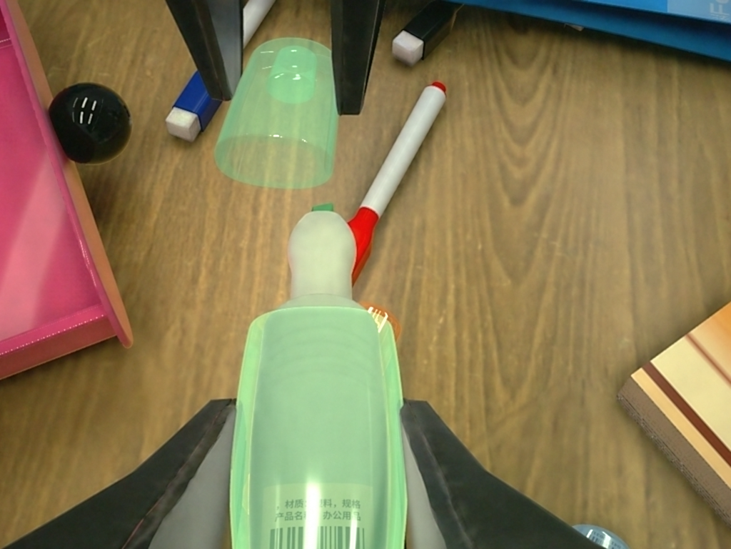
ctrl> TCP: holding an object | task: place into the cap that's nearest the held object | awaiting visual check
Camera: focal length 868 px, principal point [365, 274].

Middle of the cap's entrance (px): [273, 162]
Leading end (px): [322, 204]
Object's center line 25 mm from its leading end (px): [321, 297]
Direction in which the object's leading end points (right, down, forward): [-0.02, -0.73, 0.69]
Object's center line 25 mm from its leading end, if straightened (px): [306, 302]
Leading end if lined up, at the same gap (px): [265, 199]
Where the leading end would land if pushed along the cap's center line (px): [329, 167]
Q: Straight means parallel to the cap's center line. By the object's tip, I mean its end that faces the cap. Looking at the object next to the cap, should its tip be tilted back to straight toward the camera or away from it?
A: Its tip should be tilted back toward the camera.
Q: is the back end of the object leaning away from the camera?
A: no
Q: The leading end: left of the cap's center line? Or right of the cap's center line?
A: Right
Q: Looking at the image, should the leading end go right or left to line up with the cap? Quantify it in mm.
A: 11.5 mm left
